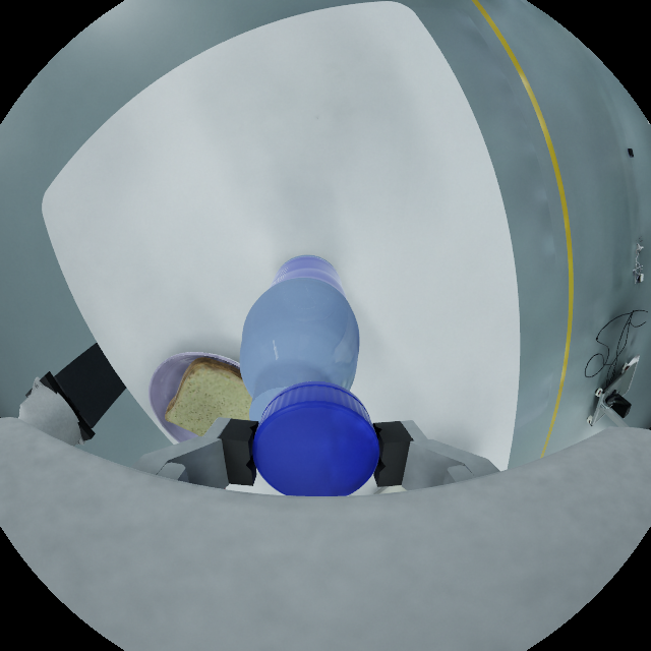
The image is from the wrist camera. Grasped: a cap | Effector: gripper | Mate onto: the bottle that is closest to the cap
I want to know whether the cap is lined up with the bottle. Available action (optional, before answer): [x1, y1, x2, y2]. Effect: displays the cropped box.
[230, 300, 460, 530]
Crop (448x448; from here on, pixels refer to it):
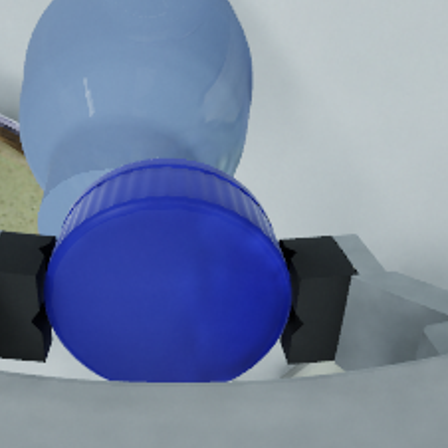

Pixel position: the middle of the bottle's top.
[123, 236]

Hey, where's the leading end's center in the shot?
[167, 257]

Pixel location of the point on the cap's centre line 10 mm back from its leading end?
[167, 285]

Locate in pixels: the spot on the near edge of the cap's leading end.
[173, 156]

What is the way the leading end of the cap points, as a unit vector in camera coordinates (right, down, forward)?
[-0.03, -0.10, 0.99]

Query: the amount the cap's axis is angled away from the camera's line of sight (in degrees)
28.9

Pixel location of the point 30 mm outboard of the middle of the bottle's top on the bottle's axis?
[113, 361]

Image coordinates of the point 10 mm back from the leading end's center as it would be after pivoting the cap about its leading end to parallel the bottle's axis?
[167, 297]

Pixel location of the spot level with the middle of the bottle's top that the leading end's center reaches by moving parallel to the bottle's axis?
[166, 231]

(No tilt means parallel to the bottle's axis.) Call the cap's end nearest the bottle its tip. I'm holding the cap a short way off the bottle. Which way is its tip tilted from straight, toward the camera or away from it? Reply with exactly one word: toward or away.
away

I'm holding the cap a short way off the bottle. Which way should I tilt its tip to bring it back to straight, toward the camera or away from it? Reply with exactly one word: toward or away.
toward

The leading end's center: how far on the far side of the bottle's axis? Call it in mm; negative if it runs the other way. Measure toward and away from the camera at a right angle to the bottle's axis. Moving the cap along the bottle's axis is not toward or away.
-2.1

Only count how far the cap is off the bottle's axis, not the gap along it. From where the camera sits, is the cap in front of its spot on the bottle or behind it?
in front
